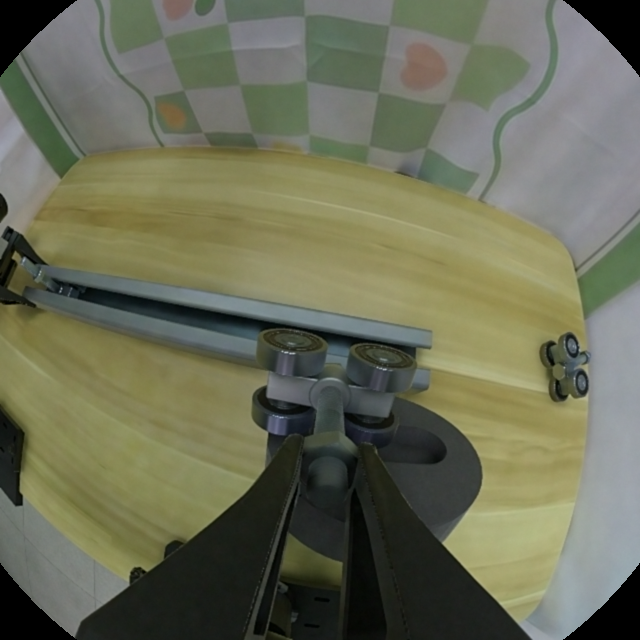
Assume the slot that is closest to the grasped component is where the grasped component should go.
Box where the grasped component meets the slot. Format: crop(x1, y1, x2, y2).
crop(110, 210, 480, 580)
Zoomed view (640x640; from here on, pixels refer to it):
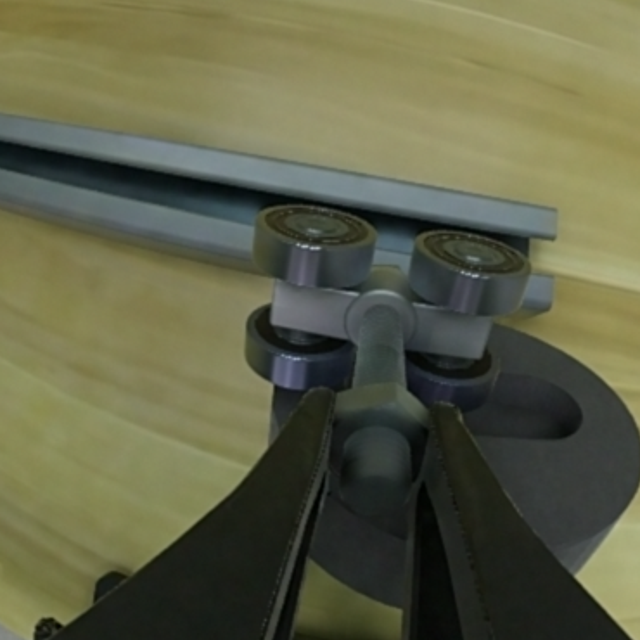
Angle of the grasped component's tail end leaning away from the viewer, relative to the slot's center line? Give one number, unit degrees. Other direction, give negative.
-0.4
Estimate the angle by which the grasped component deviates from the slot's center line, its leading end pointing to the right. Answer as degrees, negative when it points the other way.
-0.1
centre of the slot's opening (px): [469, 398]
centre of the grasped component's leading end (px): [368, 371]
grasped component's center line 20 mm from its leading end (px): [379, 318]
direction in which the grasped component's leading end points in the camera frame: [-0.17, 0.96, 0.24]
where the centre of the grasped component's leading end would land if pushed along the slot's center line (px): [366, 380]
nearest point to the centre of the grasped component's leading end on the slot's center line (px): [472, 389]
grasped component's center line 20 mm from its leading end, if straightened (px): [379, 318]
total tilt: 0.4 degrees
